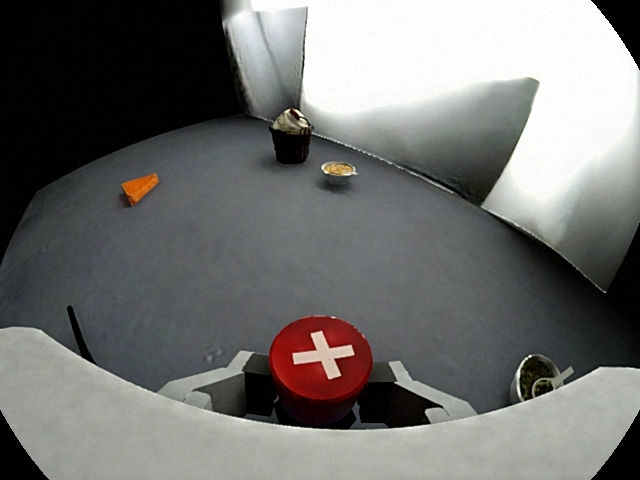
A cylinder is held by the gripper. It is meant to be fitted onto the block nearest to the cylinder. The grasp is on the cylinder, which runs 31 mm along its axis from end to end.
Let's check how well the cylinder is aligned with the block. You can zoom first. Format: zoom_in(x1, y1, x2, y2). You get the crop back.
zoom_in(220, 270, 430, 480)
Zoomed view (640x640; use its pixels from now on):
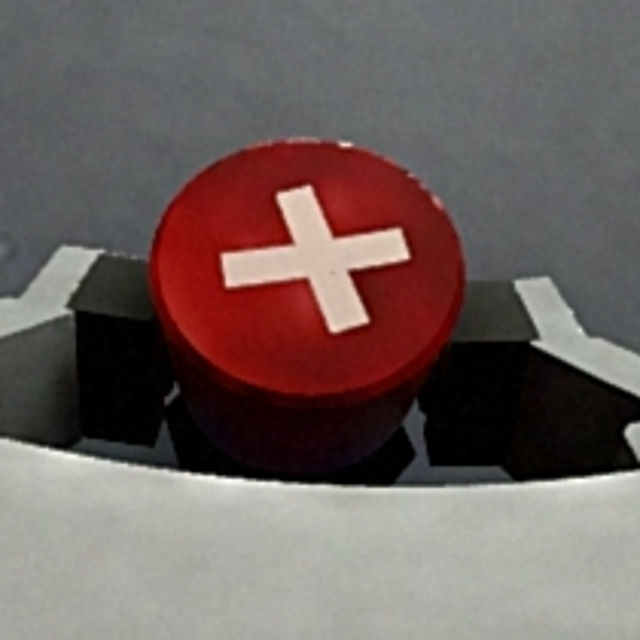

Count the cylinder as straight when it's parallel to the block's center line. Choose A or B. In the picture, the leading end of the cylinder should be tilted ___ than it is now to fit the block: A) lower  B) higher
B

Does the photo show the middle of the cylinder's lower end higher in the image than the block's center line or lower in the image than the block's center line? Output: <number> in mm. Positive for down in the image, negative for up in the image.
-9.1

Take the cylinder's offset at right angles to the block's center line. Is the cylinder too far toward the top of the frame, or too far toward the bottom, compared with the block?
Too far toward the top

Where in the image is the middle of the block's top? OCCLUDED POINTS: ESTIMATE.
(288, 435)

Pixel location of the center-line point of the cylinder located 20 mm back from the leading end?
(304, 303)

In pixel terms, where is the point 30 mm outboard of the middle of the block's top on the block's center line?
(293, 381)

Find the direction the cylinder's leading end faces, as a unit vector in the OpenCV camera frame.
[-0.04, 0.82, 0.57]

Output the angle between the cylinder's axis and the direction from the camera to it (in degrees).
21

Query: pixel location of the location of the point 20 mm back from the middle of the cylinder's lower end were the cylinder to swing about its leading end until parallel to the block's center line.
(302, 318)

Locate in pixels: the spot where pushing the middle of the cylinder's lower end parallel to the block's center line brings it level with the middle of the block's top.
(297, 370)

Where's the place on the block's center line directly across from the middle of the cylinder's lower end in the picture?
(288, 432)
